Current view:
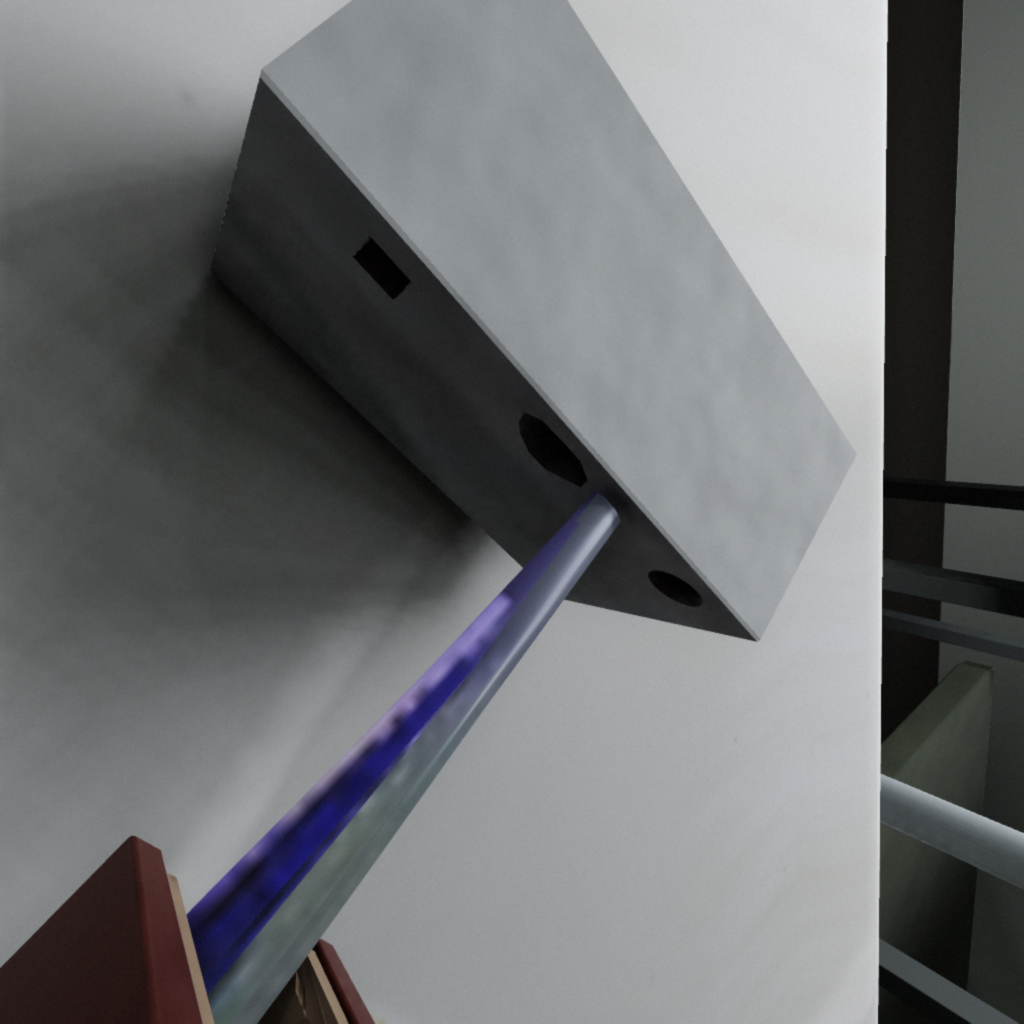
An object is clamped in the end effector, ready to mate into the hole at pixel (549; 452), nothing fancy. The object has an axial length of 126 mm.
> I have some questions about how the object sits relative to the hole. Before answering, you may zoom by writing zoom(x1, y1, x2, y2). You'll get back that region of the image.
zoom(450, 370, 810, 730)
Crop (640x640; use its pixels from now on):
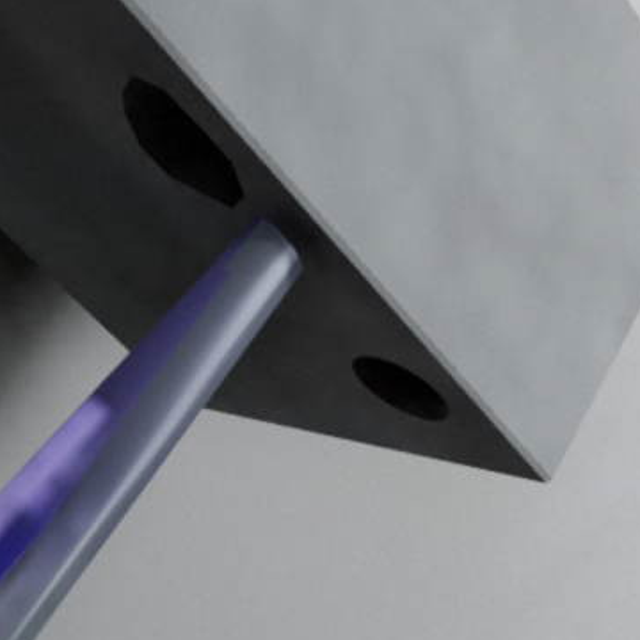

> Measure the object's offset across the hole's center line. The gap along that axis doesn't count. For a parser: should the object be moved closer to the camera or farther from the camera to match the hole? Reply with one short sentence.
It should be moved closer to the camera.

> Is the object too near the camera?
No

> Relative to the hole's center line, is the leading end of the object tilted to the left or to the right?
right

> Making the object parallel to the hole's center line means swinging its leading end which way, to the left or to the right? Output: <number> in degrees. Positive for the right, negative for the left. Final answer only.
-6
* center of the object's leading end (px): (280, 244)
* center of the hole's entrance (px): (176, 145)
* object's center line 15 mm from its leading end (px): (146, 400)
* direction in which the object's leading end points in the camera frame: [0.64, -0.70, 0.31]
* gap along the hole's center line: 1 mm
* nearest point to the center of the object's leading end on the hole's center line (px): (167, 158)
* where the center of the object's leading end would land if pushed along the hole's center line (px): (288, 231)
